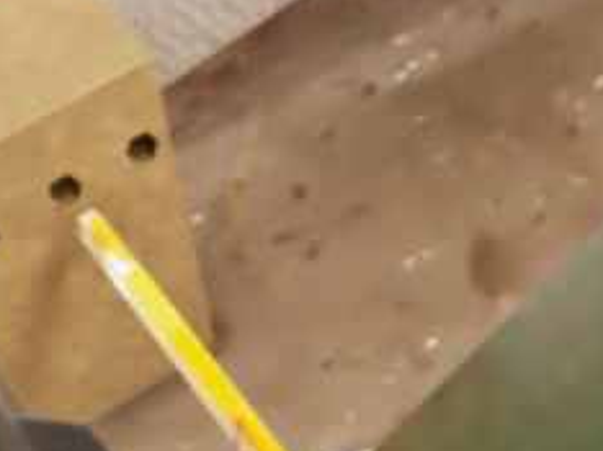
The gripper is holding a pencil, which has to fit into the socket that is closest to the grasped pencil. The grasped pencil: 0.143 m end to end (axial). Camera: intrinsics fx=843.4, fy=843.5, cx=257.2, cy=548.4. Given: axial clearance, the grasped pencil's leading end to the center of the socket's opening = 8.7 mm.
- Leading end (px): (88, 223)
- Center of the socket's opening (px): (64, 192)
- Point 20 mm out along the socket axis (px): (101, 241)
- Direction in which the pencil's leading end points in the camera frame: [-0.55, -0.76, 0.35]
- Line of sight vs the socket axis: 44°
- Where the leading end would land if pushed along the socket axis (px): (72, 202)
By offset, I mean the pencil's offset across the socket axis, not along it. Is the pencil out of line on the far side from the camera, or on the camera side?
On the far side from the camera, 4 mm.
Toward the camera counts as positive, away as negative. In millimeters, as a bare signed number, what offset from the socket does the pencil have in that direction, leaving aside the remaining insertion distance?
-4
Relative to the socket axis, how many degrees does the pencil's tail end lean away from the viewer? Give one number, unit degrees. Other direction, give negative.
1
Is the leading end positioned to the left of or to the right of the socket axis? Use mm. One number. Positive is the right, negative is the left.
0
